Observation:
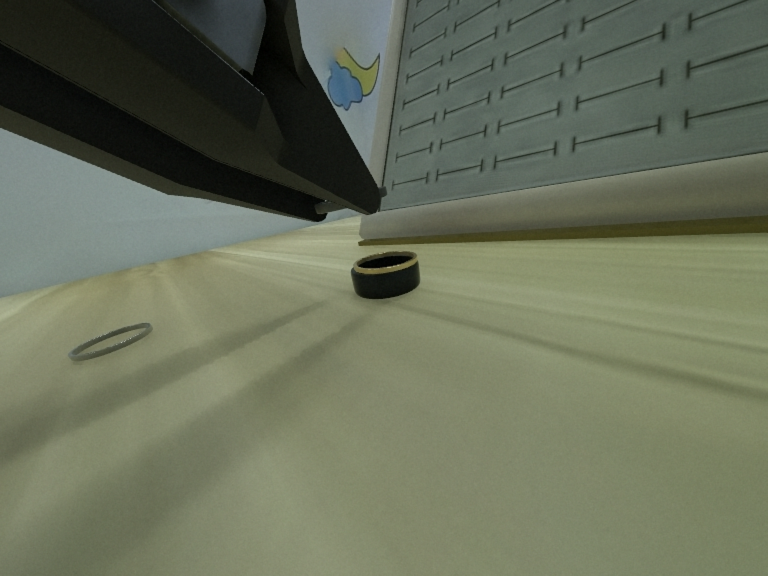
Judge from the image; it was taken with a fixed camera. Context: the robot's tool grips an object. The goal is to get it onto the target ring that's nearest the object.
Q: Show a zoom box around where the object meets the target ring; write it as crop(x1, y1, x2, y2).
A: crop(240, 130, 460, 350)
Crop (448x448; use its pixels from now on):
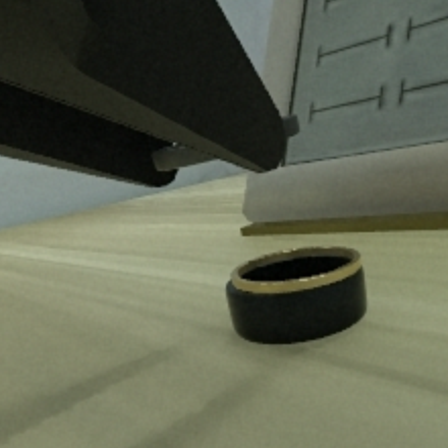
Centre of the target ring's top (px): (295, 261)
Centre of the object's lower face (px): (229, 150)
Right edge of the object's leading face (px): (300, 131)
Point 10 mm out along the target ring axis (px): (284, 199)

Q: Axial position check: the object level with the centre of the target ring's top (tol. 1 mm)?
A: No
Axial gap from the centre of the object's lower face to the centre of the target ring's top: 18.5 mm
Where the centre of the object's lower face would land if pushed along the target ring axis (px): (254, 275)

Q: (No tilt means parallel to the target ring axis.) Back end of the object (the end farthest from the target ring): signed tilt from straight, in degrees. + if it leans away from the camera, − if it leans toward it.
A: -3°

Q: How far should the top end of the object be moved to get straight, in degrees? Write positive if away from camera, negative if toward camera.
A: +3°

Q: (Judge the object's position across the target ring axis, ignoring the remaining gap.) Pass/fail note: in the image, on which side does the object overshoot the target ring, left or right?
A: Left

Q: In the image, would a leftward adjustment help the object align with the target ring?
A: No

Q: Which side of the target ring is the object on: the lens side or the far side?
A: the lens side

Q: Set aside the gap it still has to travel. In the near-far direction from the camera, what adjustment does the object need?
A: Move it farther from the camera.

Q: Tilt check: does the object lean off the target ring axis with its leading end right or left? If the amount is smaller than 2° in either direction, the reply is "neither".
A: Right

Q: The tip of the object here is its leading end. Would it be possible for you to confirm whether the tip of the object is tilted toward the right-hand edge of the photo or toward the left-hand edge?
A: It is tilted toward the right-hand edge.
